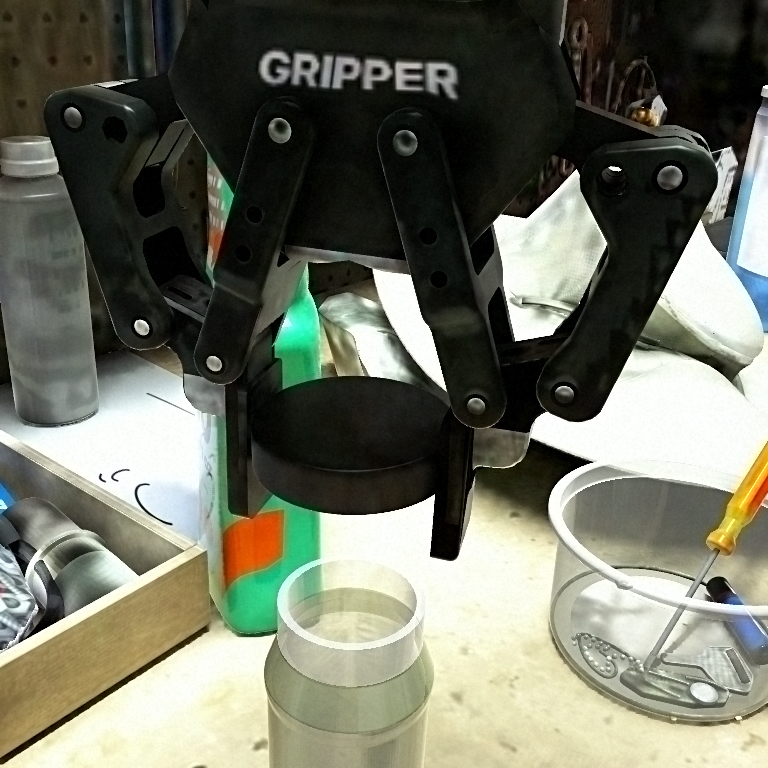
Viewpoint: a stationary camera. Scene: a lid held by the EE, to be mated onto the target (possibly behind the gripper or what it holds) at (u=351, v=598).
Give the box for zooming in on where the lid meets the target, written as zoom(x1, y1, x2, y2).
zoom(130, 378, 520, 768)
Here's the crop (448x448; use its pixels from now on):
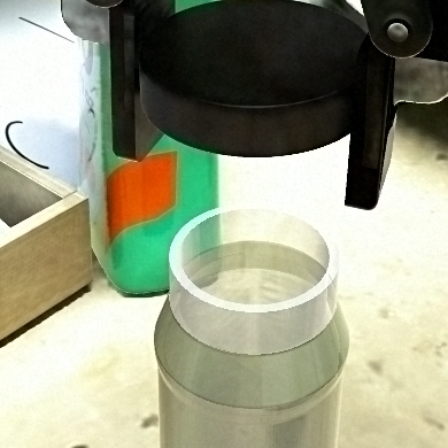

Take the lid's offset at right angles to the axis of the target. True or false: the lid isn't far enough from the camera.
True

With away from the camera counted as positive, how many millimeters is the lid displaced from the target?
-2.7 mm

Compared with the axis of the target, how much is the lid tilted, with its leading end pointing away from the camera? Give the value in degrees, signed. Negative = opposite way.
1
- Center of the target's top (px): (254, 253)
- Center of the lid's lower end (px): (257, 92)
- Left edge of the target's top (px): (168, 251)
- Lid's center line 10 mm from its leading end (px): (257, 51)
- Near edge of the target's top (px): (253, 313)
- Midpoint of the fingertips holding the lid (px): (254, 173)
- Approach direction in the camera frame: [-0.04, 0.91, 0.41]
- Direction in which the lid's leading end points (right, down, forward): [-0.02, 0.90, 0.43]
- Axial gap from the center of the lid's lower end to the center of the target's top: 44.9 mm
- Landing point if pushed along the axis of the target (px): (252, 260)
